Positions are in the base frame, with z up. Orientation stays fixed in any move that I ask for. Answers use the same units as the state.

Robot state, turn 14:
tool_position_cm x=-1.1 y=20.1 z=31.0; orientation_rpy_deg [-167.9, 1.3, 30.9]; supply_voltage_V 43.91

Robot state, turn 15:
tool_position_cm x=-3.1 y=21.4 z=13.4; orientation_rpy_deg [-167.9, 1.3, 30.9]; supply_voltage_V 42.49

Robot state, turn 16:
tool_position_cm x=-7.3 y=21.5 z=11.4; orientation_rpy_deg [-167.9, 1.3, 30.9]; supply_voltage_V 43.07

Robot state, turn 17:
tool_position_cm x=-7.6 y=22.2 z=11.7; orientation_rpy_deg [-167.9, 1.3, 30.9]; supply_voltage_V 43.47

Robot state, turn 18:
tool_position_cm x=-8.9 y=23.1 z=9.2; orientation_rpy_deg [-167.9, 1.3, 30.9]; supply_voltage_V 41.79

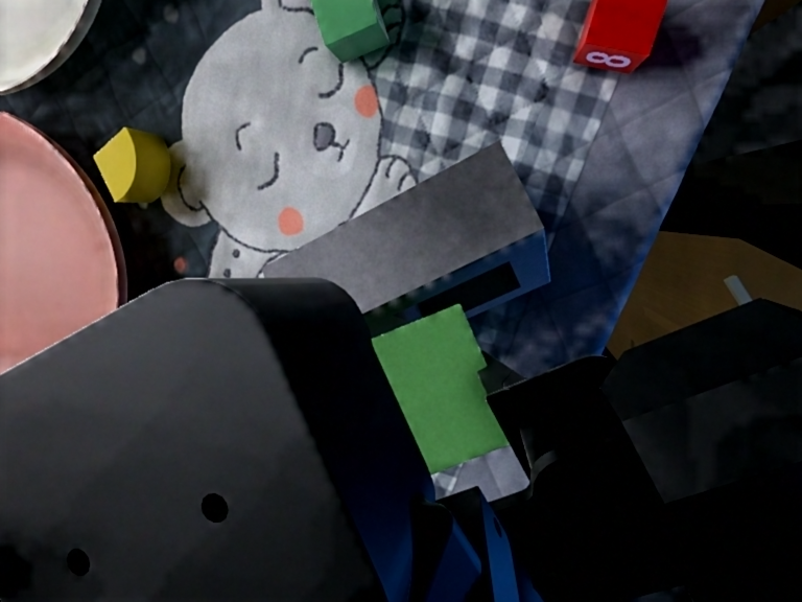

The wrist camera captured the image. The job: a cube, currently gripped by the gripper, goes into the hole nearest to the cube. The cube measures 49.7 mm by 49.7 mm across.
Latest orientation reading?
[-167.9, 1.3, 30.9]

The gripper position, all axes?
x=-8.9 y=23.1 z=9.2

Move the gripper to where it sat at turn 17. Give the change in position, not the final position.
x=1.3 y=-0.9 z=2.5
